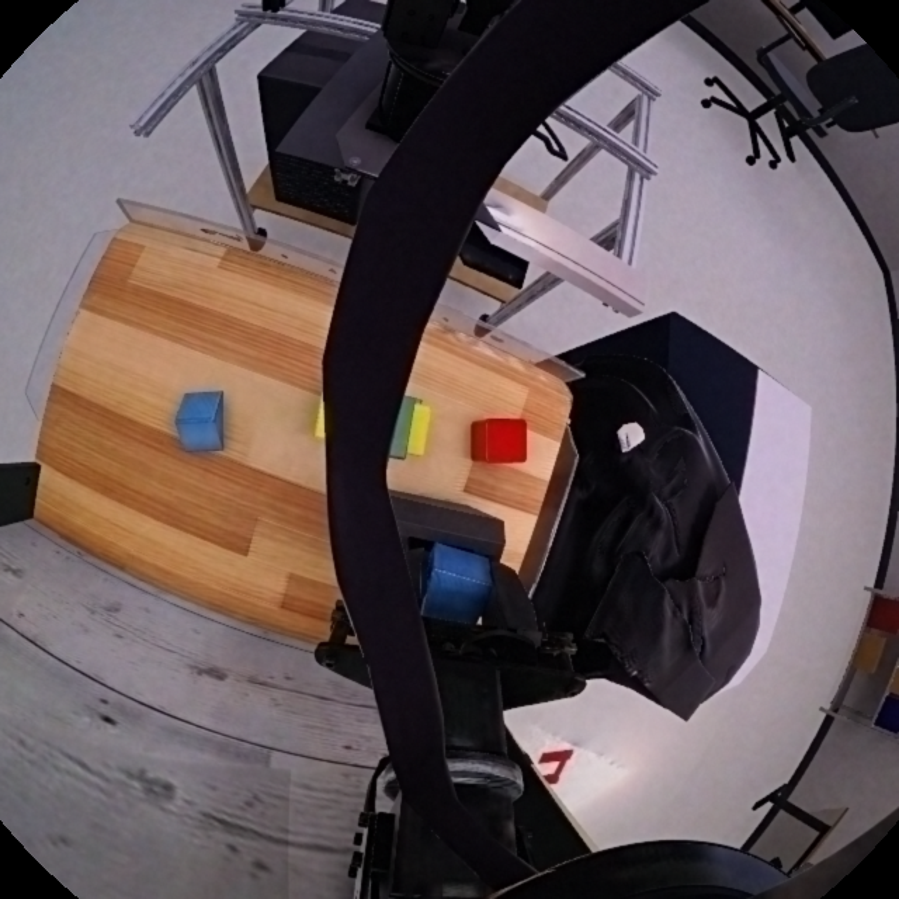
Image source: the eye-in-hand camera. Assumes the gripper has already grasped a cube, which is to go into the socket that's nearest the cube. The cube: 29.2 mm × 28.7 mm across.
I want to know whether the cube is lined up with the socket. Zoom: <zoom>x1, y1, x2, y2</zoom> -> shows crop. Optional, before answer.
<zoom>340, 460, 550, 670</zoom>
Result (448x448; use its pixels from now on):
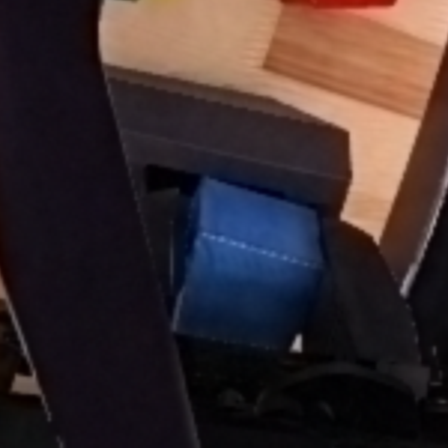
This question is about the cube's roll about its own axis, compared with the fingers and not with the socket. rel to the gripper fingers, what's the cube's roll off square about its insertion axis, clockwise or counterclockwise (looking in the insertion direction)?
clockwise
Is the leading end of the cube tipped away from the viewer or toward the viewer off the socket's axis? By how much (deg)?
9 degrees away
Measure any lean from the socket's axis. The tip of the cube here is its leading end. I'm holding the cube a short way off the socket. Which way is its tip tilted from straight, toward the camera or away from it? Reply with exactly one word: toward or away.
away
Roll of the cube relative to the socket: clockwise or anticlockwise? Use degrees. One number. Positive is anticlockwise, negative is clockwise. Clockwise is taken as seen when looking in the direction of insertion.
-8
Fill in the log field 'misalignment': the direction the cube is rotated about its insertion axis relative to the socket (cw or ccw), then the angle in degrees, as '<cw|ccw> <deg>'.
cw 8
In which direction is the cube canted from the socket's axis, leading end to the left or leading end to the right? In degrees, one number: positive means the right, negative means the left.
-4
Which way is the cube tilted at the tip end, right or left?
Left
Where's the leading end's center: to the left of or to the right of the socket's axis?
Right
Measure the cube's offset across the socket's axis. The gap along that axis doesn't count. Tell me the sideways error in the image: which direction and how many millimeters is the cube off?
Right, 9.1 mm
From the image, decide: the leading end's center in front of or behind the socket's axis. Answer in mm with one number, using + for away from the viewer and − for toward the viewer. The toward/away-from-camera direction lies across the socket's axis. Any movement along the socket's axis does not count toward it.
-2.1
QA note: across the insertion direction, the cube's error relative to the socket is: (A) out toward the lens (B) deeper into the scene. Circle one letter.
A
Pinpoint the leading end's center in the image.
[239, 241]
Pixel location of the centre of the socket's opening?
[203, 234]
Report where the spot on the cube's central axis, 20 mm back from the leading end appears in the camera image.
[241, 281]
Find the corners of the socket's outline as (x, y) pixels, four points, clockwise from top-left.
[145, 162], [287, 193], [256, 300], [125, 270]
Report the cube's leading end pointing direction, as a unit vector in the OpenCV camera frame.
[-0.01, -0.16, 0.99]
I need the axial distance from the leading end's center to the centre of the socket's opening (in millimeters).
3.3
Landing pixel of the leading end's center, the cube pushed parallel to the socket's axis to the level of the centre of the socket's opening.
[240, 234]
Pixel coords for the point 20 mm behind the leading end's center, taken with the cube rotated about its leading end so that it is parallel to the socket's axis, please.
[232, 292]
